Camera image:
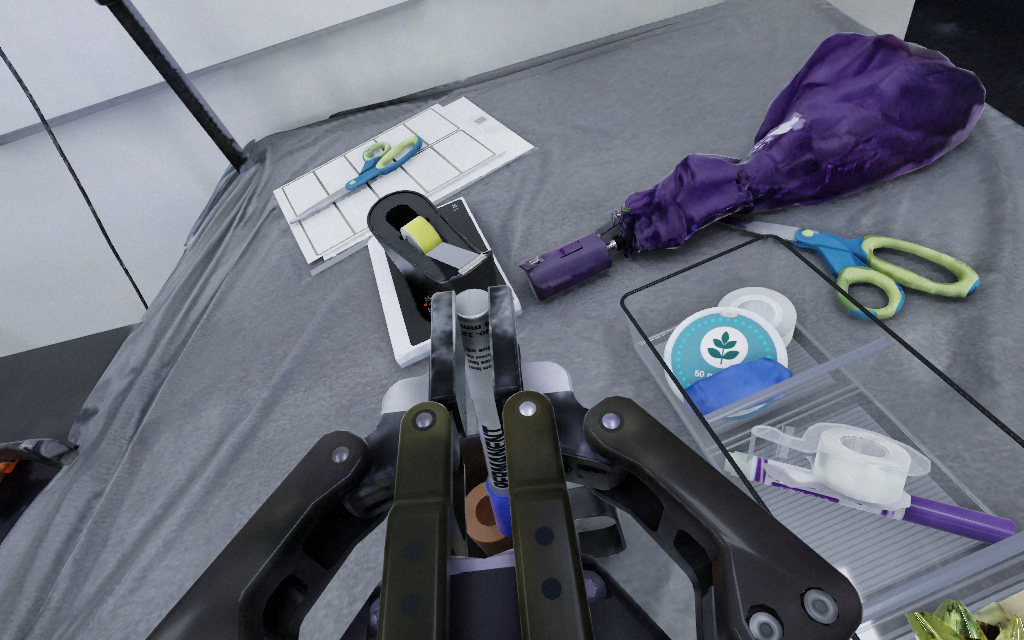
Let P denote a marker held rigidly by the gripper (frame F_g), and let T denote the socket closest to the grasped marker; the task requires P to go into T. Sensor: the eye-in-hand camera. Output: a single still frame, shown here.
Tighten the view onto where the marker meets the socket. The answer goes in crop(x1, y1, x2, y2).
crop(440, 460, 590, 610)
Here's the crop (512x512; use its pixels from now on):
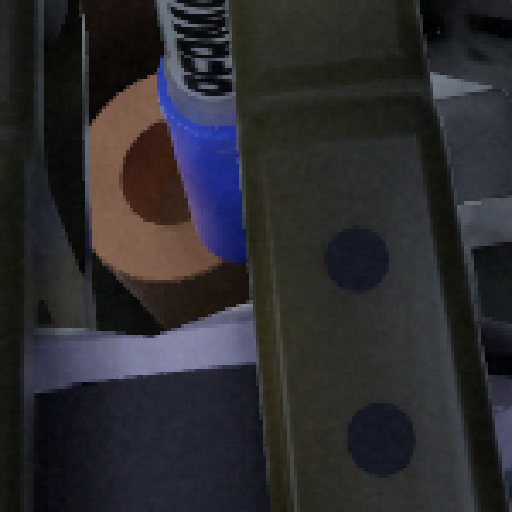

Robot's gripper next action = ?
Tilt the marker's top 10.6° left, pivoting on its lower end. Shift the marker 12.6 mm left and 9.1 mm up in the image. Then slide it straight in.
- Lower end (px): (243, 213)
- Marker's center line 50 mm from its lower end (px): (217, 67)
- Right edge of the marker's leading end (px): (293, 212)
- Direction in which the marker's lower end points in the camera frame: [0.07, 0.68, 0.73]
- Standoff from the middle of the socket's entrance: 3.2 mm
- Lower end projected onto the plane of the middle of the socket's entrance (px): (248, 220)
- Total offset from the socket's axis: 15.5 mm
